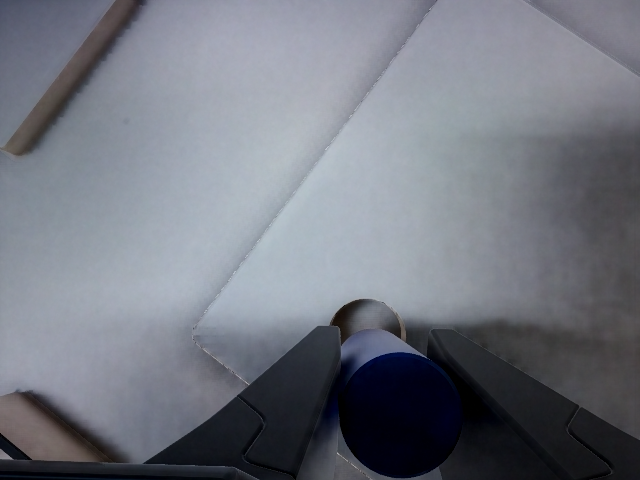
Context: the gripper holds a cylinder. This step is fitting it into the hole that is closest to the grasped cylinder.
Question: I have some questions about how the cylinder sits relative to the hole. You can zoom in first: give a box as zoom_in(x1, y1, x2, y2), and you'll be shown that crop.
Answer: zoom_in(250, 270, 460, 480)
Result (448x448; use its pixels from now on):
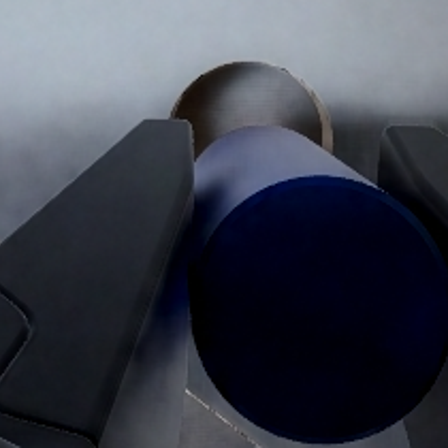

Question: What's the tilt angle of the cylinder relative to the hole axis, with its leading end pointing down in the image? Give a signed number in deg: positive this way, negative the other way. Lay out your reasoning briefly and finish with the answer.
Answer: Leading end at (263, 206)
30 mm back along its center line: (290, 255)
If it were straight, that would be at (273, 256)
The difference has a component of 1.8 px up in the image
At about 13.33 px/mm, that's 1.8 / 13.33 = 0.1 mm
Its tail end leans asin(0.1 / 30) = 0° that way
Final answer: 0

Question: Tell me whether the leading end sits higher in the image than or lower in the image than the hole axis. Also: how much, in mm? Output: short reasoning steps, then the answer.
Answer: Leading end at (263, 206), hole at (248, 145)
Gap along the axis ≈ 2.2 mm
Pushed straight in, it lands at (262, 203)
Its miss has a component of 58.7 px down in the image
Scale that way ≈ 10.0 px/mm
Offset = 58.7 / 10.0 = 5.9 mm
Final answer: lower, 5.9 mm

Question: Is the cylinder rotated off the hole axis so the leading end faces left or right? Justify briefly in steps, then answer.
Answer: Leading end at (263, 206)
30 mm back along its center line: (290, 255)
If it were straight, that would be at (273, 256)
The difference has a component of 17.3 px right
At about 13.17 px/mm, that's 17.3 / 13.17 = 1.3 mm
Its tail end leans asin(1.3 / 30) = 2° that way, so its leading end points left
Final answer: left
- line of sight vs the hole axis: 5°
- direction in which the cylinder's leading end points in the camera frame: [0.02, 0.08, 1.00]
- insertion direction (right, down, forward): [0.06, 0.08, 0.99]
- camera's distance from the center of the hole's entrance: 13.3 cm
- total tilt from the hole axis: 3°
